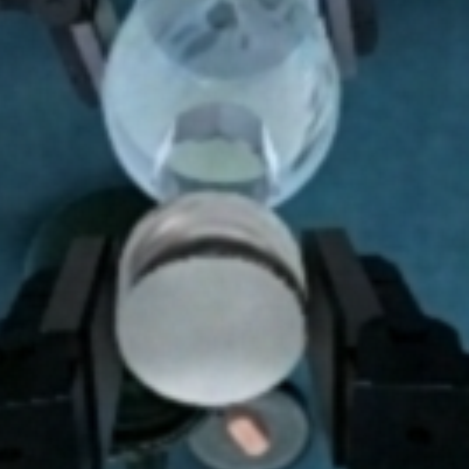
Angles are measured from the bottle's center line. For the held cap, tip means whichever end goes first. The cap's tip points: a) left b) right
a
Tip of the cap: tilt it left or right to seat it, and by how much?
Right by 3°
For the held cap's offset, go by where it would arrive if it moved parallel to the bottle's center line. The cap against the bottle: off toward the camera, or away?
toward the camera
